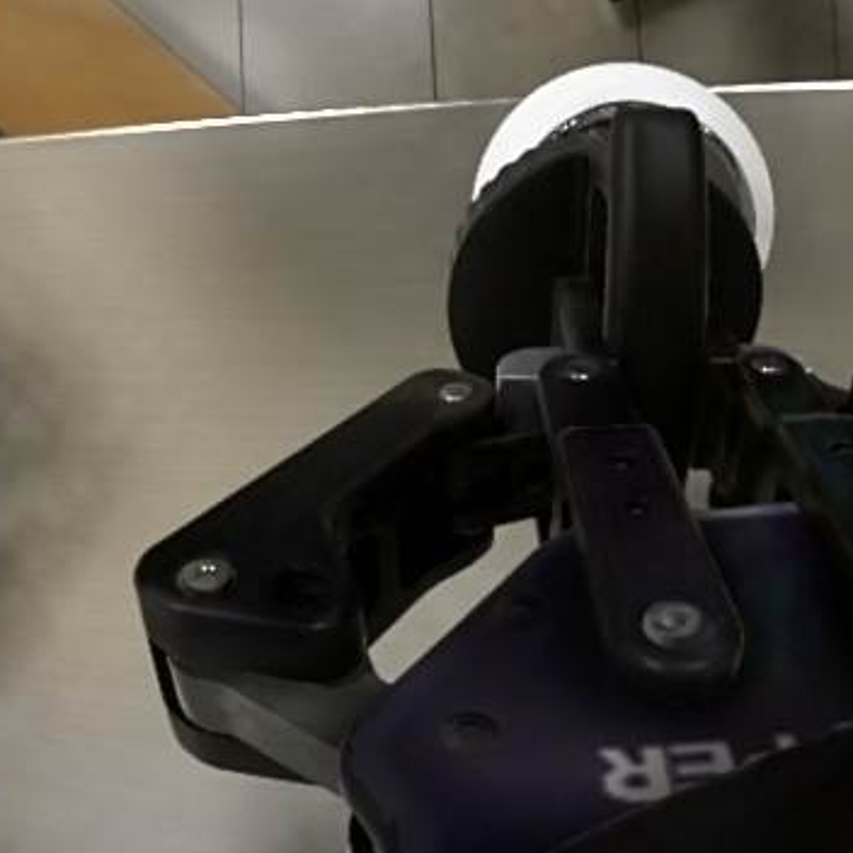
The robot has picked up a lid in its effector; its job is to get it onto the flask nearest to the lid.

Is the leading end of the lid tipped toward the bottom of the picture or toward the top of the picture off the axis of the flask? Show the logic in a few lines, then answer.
Leading end at [595, 277]
50 mm back along its center line: [641, 360]
If it were straight, that would be at [606, 317]
The difference has a component of 43.6 px toward the bottom of the picture
At about 5.45 px/mm, that's 43.6 / 5.45 = 8.0 mm
Its tail end leans asin(8.0 / 50) = 9° that way, so its leading end points toward the top of the picture
So: up

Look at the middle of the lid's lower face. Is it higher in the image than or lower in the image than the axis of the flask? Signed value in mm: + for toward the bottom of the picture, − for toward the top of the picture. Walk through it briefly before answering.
Leading end at [595, 277], flask at [635, 226]
Gap along the axis ≈ 18.7 mm
Pushed straight on, it lands at [592, 267]
Its miss has a component of 40.7 px toward the bottom of the picture
Scale that way ≈ 3.93 px/mm
Offset = 40.7 / 3.93 = 10.4 mm
So: 10.4

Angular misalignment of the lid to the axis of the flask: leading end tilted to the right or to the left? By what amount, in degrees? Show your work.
Leading end at [595, 277]
50 mm back along its center line: [641, 360]
If it were straight, that would be at [606, 317]
The difference has a component of 35.8 px to the right
At about 5.57 px/mm, that's 35.8 / 5.57 = 6.4 mm
Its tail end leans asin(6.4 / 50) = 7° that way, so its leading end points to the left
So: left, 7°

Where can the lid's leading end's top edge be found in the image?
[600, 129]

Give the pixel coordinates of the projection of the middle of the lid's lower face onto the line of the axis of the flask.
[641, 233]
